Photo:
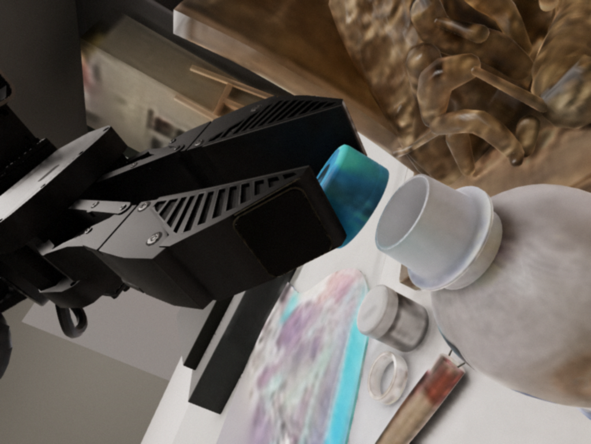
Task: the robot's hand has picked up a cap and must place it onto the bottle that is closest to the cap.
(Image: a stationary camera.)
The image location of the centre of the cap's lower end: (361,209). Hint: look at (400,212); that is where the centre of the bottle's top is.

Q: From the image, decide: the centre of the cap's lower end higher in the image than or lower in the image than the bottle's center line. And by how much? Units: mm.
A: Lower, 5.0 mm

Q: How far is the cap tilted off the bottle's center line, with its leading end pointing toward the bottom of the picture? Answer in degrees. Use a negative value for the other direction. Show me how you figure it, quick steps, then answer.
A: Leading end at (361,209)
10 mm back along its center line: (336,193)
If it were straight, that would be at (335,195)
The difference has a component of 1.7 px toward the top of the picture
At about 3.06 px/mm, that's 1.7 / 3.06 = 0.6 mm
Its tail end leans asin(0.6 / 10) = 3° that way, so its leading end points toward the bottom of the picture
=> +3

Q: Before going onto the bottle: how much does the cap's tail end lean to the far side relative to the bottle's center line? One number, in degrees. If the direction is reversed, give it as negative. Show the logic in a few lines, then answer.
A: If it were straight, the cap would be seen about 71° from end-on
It's seen about 76° from end-on
Its tail end leans 76 - 71 = 5° to the far side, so its leading end points to the near side
=> +5

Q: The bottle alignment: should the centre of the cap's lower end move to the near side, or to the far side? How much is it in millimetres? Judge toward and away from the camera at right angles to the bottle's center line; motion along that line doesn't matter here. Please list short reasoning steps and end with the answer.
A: Leading end at (361,209), bottle at (400,212)
Gap along the axis ≈ 4.2 mm
Pushed straight on, it lands at (371,214)
Its miss has a component of 23.7 px to the far side
Scale that way ≈ 1.23 px/mm
Offset = 23.7 / 1.23 = 19.3 mm
=> Near side, 19.3 mm

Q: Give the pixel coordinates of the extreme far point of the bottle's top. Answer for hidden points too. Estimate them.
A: (385,205)

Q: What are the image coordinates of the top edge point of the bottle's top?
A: (423,173)

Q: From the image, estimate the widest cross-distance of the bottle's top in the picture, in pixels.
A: 88 px

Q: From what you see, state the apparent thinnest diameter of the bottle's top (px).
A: 36 px

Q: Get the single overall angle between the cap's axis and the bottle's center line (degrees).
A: 6°
